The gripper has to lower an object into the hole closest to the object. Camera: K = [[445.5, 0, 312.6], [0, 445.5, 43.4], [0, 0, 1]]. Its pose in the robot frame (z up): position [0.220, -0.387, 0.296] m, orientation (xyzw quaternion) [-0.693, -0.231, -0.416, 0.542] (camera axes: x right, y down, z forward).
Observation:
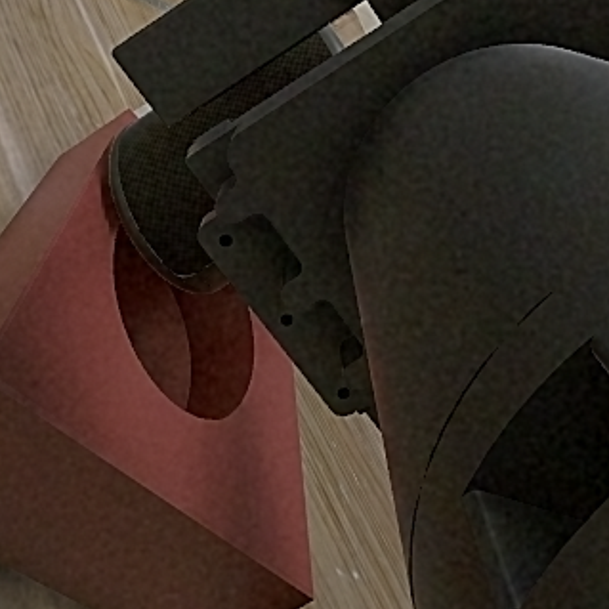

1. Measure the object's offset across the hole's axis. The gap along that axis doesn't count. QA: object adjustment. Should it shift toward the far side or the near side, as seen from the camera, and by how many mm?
Near side, 11.5 mm
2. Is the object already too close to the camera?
No
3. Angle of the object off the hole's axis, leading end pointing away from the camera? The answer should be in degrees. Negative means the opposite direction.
-1
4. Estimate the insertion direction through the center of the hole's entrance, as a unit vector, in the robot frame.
[0.00, 0.00, -1.00]
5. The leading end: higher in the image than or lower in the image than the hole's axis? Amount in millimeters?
34.6 mm higher
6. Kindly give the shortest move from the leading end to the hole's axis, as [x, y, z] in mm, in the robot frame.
[23.5, -27.9, 0.0]
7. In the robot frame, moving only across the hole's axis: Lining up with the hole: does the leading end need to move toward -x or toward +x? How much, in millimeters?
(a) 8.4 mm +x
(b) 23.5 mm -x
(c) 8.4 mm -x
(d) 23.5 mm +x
d
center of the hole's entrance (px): (192, 292)
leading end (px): (171, 205)
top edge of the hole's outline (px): (144, 198)
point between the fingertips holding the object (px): (297, 132)
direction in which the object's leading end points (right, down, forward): [-0.83, 0.55, 0.06]
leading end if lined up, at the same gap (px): (198, 288)
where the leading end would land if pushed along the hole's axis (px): (166, 208)
